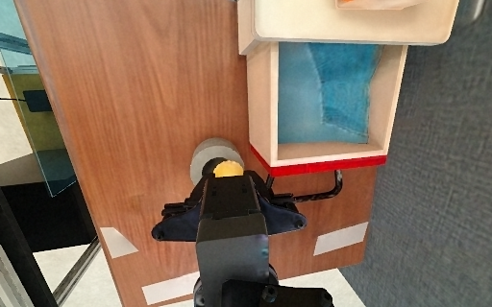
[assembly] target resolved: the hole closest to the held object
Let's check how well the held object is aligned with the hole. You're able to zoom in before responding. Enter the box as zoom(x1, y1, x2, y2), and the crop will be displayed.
zoom(170, 100, 270, 200)
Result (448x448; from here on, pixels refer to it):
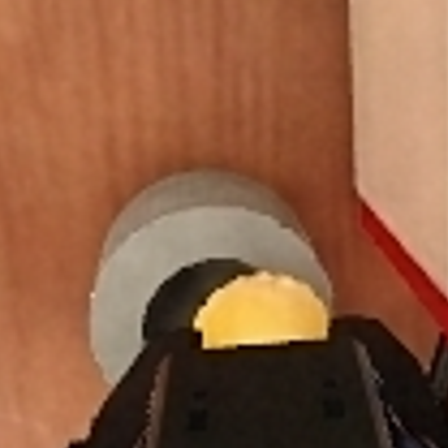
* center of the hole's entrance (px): (215, 324)
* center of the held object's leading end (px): (261, 330)
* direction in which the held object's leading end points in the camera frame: [-0.12, -0.37, 0.92]
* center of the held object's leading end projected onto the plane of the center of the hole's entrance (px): (260, 326)
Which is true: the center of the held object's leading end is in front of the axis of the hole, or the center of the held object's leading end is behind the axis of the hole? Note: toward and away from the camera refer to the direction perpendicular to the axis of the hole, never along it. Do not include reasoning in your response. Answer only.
behind
